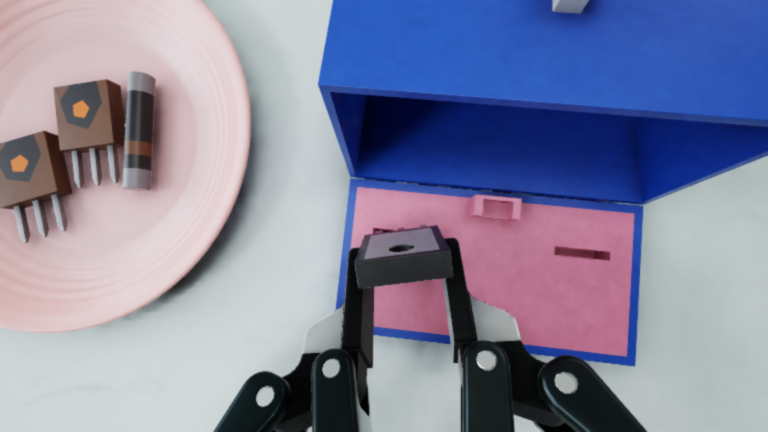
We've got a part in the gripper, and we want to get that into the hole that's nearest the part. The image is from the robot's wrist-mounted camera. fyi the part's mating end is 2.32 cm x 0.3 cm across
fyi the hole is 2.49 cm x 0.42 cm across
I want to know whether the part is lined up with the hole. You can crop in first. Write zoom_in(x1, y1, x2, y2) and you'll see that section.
zoom_in(350, 160, 490, 300)
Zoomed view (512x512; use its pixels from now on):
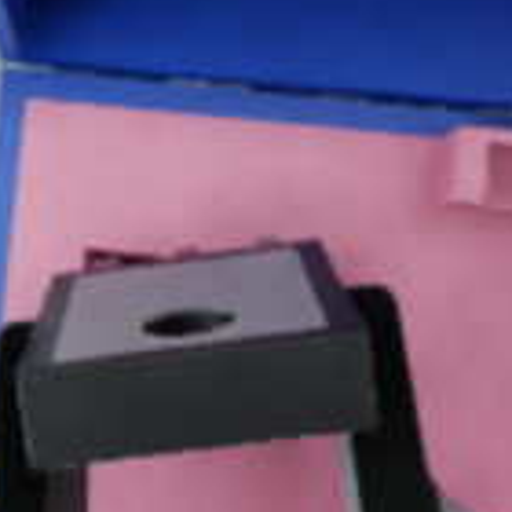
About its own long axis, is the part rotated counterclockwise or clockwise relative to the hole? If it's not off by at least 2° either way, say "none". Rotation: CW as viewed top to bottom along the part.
Counterclockwise
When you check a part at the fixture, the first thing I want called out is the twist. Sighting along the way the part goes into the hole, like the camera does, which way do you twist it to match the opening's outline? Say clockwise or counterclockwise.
clockwise
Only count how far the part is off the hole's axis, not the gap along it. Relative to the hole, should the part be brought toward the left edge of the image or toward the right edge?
It should be brought toward the left edge.
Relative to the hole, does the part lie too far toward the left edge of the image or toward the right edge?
It lies too far toward the right edge.
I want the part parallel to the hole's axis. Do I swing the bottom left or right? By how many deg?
Right, 1°
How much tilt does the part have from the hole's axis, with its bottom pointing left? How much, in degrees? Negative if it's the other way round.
1
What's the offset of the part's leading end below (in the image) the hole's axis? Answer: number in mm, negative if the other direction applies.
-2.5
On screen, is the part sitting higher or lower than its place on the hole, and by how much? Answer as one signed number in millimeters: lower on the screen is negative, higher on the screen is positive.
+2.5 mm
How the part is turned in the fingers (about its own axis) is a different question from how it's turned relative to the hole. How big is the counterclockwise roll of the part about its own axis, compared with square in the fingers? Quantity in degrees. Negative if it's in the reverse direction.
2
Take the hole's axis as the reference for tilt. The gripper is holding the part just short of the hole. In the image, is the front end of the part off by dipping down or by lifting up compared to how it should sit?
up
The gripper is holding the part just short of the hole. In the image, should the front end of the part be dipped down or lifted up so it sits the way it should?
down
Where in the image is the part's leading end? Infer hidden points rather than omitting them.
(187, 251)
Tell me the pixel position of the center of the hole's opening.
(178, 272)
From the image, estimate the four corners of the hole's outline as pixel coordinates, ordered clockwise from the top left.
(84, 245), (276, 265), (273, 298), (80, 278)
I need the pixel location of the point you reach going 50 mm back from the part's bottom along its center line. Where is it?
(195, 386)
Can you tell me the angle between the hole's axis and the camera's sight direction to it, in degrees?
1°
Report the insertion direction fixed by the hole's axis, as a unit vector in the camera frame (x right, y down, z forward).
[0.05, 0.08, 1.00]
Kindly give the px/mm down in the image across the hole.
7.8
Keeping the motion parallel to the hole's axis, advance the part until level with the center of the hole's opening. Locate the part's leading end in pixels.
(187, 252)
